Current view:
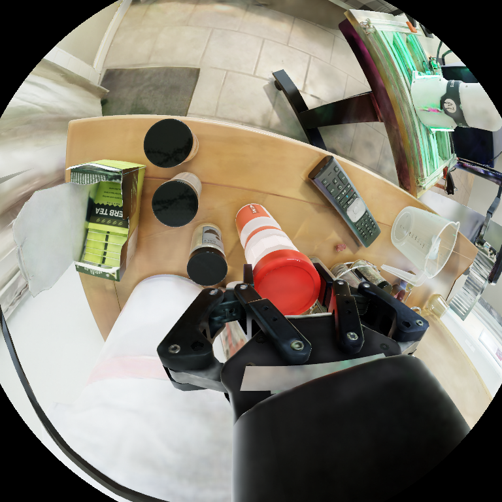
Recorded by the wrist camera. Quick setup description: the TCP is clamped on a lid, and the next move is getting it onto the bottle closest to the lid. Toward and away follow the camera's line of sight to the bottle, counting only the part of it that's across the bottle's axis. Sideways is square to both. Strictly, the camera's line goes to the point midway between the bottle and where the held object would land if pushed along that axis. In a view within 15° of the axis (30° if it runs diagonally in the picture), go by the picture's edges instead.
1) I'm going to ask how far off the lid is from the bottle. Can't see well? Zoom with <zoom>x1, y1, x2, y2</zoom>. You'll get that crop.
<zoom>240, 220, 350, 330</zoom>
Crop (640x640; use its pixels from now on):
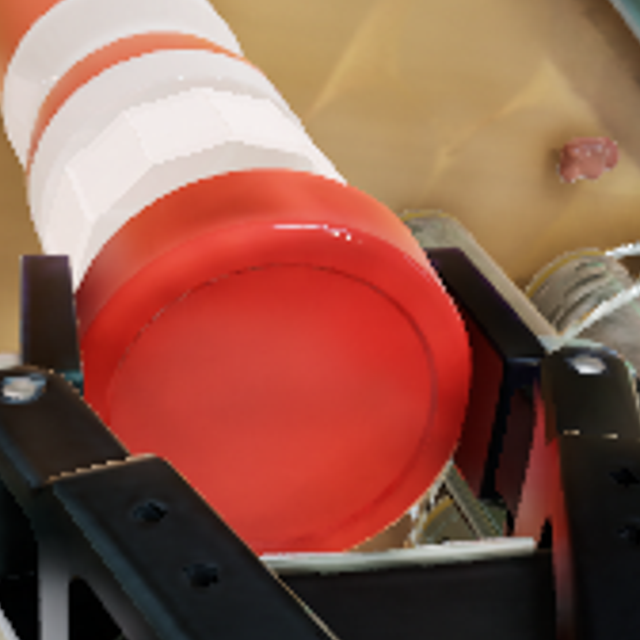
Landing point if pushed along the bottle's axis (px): (221, 283)
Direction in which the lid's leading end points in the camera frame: [0.02, -0.34, 0.94]
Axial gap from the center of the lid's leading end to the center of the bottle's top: 1.6 cm
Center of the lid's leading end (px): (255, 345)

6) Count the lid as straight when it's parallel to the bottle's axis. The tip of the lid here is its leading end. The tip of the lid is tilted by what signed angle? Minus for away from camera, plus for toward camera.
-13.4°

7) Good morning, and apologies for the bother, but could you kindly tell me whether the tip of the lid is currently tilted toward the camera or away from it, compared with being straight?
Away
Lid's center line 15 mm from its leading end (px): (270, 399)

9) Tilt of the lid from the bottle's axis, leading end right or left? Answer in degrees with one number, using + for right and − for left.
6.3

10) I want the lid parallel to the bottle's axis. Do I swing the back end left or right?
Right
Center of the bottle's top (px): (218, 274)

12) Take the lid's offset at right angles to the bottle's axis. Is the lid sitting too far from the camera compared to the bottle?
Yes

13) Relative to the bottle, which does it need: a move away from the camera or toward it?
toward
